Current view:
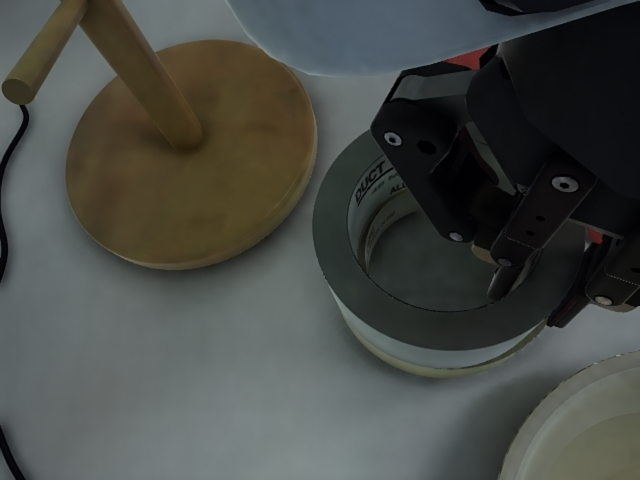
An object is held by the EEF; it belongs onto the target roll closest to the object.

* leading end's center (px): [436, 257]
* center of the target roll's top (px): [442, 250]
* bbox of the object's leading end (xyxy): [328, 163, 552, 368]
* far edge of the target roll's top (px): [459, 150]
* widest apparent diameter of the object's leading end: 225 px
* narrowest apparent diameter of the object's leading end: 204 px
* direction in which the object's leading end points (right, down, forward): [0.15, 0.37, 0.92]
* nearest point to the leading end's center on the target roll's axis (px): [443, 246]
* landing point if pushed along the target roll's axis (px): [436, 262]
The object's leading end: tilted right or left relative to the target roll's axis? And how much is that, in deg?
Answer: 1 degree left
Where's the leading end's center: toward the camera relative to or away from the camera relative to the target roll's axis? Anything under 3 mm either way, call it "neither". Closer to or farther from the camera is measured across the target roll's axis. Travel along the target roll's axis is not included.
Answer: toward
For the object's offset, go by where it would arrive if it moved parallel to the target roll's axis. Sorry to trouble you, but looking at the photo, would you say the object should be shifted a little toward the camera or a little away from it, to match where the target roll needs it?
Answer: away
